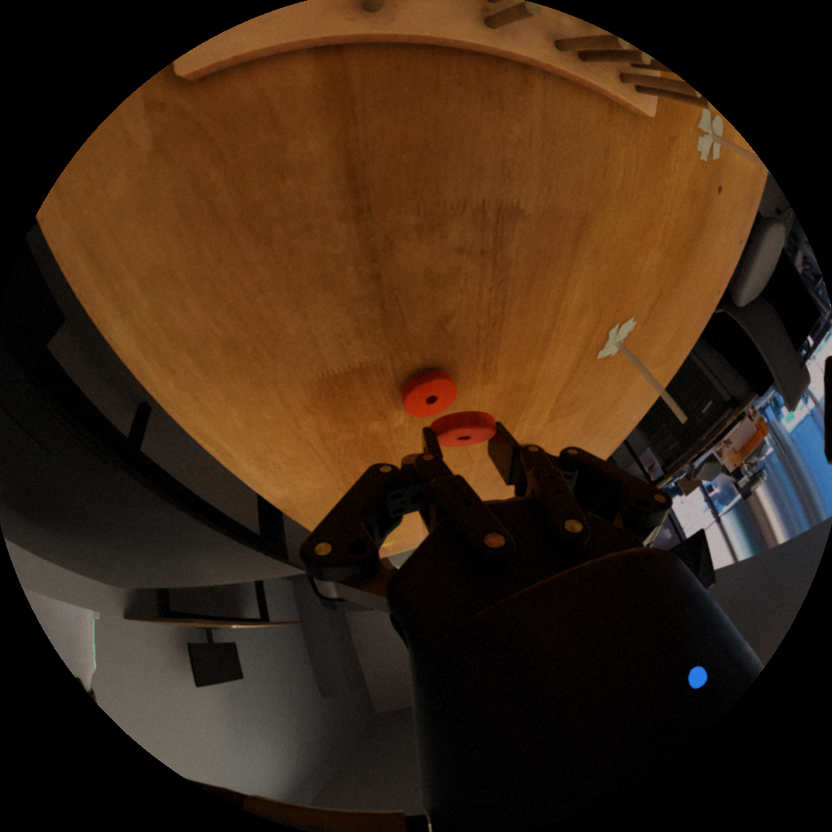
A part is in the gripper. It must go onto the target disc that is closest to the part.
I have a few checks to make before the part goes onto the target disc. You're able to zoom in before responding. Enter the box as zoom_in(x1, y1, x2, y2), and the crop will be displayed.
zoom_in(370, 310, 560, 500)
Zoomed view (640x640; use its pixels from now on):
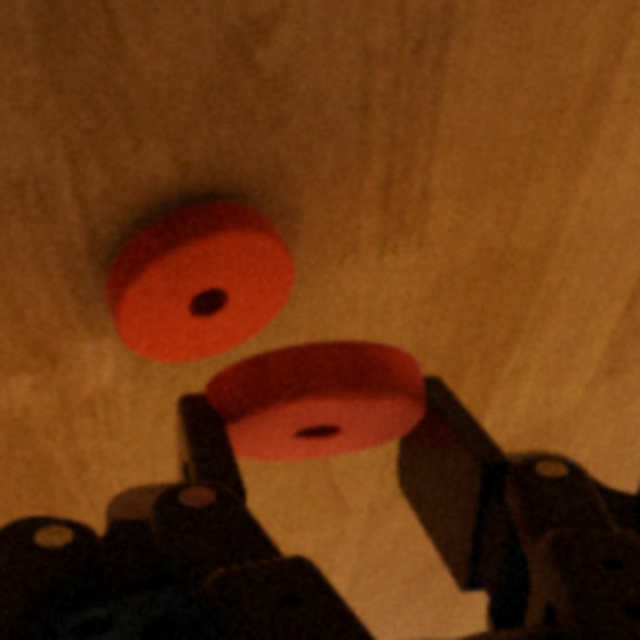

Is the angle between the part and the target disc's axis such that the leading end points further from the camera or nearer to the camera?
Nearer

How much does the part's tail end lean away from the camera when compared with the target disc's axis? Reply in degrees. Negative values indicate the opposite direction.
12

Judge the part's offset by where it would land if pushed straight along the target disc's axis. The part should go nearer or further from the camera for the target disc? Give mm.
Further, 9.1 mm.

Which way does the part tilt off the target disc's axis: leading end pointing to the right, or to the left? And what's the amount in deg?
Right, 18°

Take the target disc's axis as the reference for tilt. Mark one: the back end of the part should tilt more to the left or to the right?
right

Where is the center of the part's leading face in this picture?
(311, 379)

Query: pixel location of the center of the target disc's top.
(209, 303)

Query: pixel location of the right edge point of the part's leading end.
(420, 362)

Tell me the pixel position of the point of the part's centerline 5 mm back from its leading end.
(315, 407)

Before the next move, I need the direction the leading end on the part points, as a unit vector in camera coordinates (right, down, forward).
[-0.07, -0.93, 0.35]

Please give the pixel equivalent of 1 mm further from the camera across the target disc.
3.1

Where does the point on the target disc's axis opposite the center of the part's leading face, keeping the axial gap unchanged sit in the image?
(265, 429)

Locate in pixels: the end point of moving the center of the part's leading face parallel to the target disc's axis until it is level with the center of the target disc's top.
(248, 252)

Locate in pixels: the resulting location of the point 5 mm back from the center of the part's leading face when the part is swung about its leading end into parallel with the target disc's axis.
(322, 402)
